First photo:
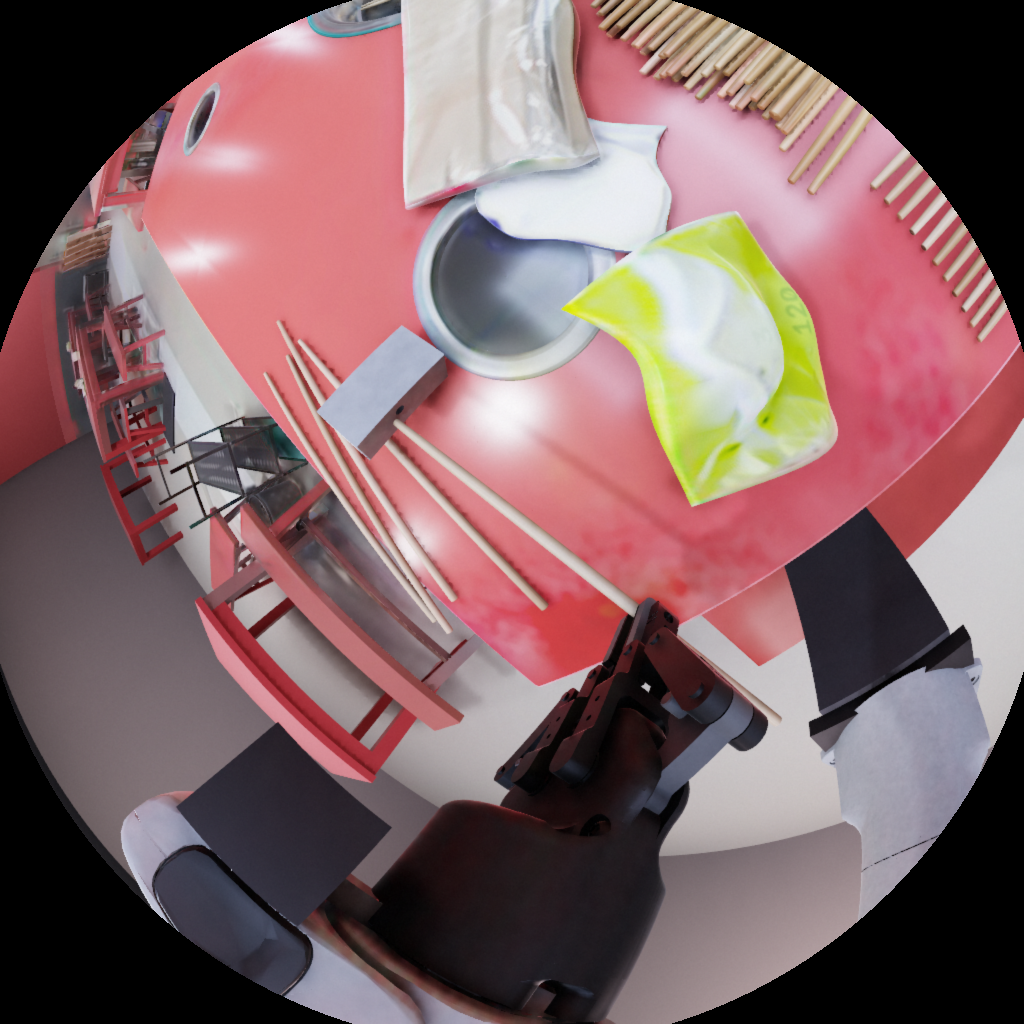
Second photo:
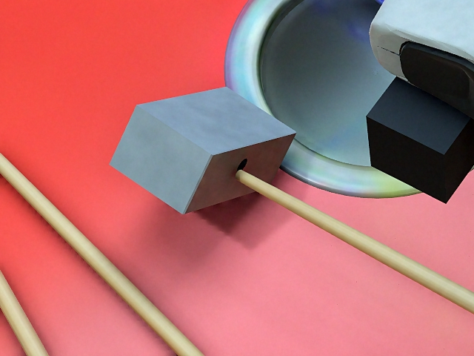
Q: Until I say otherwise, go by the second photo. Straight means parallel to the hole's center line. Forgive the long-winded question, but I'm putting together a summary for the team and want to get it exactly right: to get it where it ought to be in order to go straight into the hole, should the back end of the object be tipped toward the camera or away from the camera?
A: Away
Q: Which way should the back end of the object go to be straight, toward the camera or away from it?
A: Away from the camera, by 2°.
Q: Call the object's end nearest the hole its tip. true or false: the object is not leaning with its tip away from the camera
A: false
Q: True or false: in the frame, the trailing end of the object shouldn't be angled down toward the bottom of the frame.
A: False
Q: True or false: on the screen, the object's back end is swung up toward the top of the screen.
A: True
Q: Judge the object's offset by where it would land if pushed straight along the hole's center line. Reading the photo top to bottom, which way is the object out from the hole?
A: Toward the bottom
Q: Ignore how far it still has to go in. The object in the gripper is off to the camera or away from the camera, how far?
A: To the camera, 5.6 mm.
